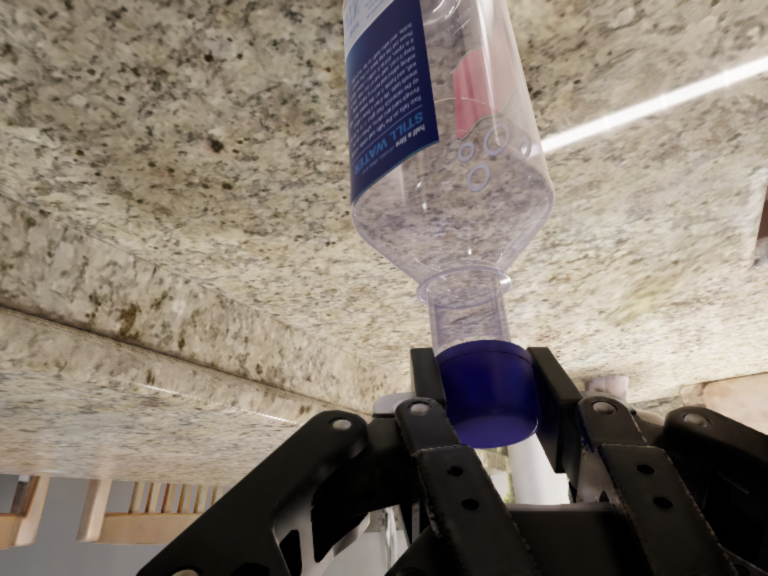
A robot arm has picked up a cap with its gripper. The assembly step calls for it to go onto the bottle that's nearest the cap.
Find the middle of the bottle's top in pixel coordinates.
[471, 348]
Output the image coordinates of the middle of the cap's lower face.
[479, 365]
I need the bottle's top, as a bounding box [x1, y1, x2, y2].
[433, 334, 511, 360]
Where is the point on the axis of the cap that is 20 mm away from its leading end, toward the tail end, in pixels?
[488, 426]
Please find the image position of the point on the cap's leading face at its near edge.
[476, 339]
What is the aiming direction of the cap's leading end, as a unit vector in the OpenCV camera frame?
[-0.01, -0.80, 0.60]
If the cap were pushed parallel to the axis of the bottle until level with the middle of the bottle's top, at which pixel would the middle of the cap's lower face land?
[476, 345]
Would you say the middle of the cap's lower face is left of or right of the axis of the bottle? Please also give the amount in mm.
Right, 1.6 mm
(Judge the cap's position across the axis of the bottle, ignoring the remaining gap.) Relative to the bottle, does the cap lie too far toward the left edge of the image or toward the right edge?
It lies too far toward the right edge.
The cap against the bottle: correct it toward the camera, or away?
away
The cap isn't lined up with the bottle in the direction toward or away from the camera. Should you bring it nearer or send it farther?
Farther
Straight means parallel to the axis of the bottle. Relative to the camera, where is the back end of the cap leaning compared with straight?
Toward the camera
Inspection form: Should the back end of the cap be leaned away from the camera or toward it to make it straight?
The back end should be leaned 12° away from the camera.
